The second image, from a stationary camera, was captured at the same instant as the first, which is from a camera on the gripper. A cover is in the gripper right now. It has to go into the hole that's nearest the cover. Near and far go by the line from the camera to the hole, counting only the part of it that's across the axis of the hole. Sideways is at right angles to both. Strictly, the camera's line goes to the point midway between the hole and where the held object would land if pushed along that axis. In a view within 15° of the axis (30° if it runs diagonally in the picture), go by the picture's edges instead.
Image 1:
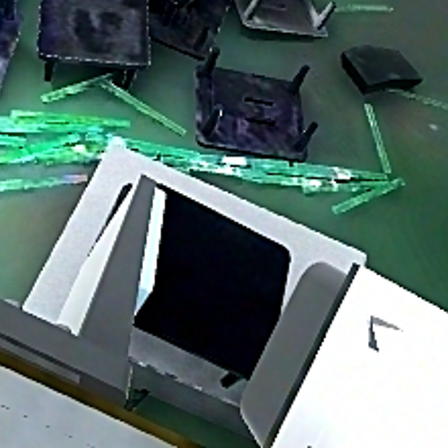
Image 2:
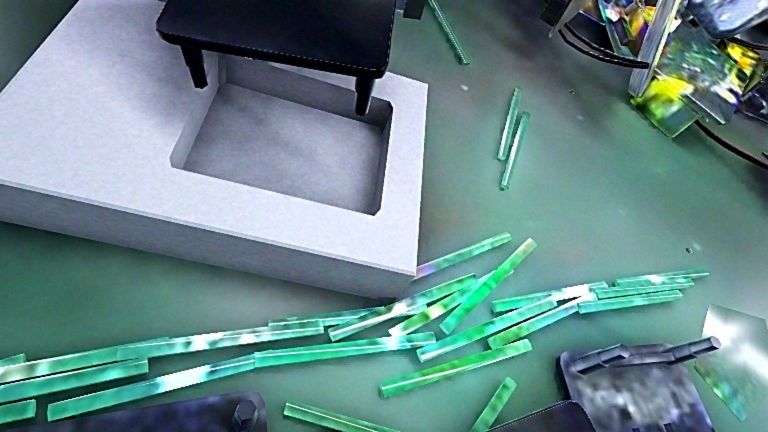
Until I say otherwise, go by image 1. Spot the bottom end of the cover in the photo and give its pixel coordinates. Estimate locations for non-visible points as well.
(178,303)
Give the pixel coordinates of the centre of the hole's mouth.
(173,261)
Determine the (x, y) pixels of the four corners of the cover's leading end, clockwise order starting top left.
(132,225), (253,286), (230,390), (91,324)
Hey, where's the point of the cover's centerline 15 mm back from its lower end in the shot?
(202,279)
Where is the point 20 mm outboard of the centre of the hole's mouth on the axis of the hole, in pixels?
(192,228)
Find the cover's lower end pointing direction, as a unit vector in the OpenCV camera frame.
[-0.44, 0.62, 0.65]
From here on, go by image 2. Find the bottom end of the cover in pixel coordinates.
(293,54)
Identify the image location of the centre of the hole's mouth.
(295,129)
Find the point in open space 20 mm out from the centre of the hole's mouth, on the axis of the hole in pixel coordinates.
(307,63)
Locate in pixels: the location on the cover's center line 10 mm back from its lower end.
(292,18)
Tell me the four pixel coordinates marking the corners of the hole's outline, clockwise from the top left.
(220,50), (394,101), (380,218), (164,165)
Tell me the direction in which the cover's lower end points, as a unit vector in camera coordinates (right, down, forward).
[-0.15, 0.48, 0.86]
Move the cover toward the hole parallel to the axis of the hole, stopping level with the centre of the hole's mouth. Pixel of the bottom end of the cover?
(290,80)
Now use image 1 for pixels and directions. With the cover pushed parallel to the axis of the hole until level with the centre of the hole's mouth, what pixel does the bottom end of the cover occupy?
(171,316)
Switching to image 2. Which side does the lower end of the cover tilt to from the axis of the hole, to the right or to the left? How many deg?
Right, 7.7°
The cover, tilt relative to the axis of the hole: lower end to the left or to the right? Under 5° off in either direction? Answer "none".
Right
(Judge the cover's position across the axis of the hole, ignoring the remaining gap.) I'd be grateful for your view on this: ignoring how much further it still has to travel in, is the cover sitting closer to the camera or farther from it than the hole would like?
farther
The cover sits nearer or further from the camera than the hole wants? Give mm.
Further, 16.1 mm.
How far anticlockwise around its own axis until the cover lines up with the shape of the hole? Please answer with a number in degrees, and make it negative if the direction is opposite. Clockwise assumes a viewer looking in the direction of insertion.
-1.5
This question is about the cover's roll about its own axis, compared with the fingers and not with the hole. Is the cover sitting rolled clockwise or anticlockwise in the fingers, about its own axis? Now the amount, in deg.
Clockwise, 0.9°
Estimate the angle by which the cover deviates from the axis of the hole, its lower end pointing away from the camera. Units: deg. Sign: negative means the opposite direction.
+3.1
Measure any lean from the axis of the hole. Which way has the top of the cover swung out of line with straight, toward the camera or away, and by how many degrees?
Toward the camera, 3.1°
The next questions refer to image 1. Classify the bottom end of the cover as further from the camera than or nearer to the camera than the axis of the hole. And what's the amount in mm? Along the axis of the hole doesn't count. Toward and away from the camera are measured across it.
Nearer, 14.8 mm
